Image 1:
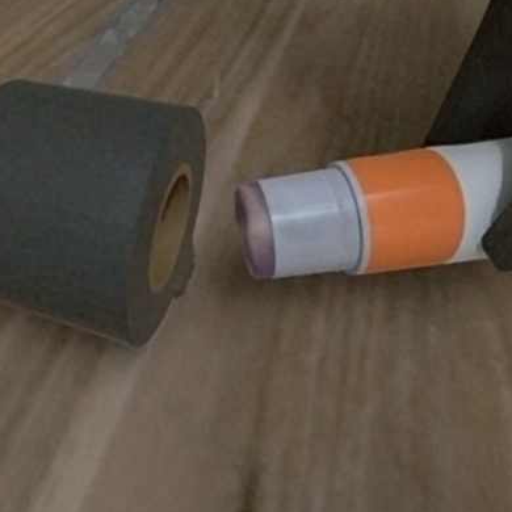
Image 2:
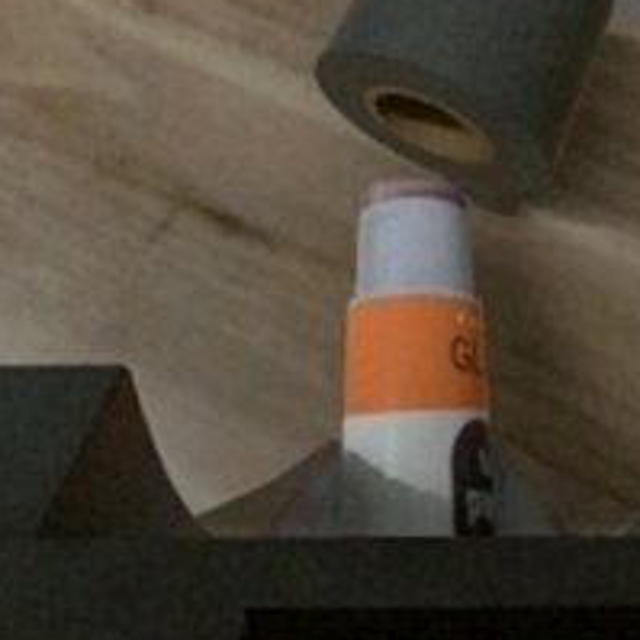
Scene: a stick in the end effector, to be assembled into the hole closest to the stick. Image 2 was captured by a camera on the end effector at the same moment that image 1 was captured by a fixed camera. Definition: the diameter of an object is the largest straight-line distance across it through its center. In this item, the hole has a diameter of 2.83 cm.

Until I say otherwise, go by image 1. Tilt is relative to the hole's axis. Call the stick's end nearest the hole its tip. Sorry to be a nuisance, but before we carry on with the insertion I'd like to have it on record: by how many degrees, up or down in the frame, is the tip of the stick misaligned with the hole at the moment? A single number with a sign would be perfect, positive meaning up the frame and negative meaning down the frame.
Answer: -22°

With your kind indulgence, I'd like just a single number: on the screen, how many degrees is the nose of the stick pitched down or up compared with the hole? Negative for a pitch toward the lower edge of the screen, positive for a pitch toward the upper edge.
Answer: -22°

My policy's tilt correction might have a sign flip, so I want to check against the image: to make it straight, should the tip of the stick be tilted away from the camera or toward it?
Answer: The tip should be tilted away from the camera.

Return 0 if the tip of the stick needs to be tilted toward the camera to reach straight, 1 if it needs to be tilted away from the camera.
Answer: 1

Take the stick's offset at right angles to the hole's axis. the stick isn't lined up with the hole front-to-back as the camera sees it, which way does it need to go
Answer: forward, toward the camera

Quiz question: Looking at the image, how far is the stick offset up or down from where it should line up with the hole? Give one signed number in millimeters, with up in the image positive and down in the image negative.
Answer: +3.0 mm
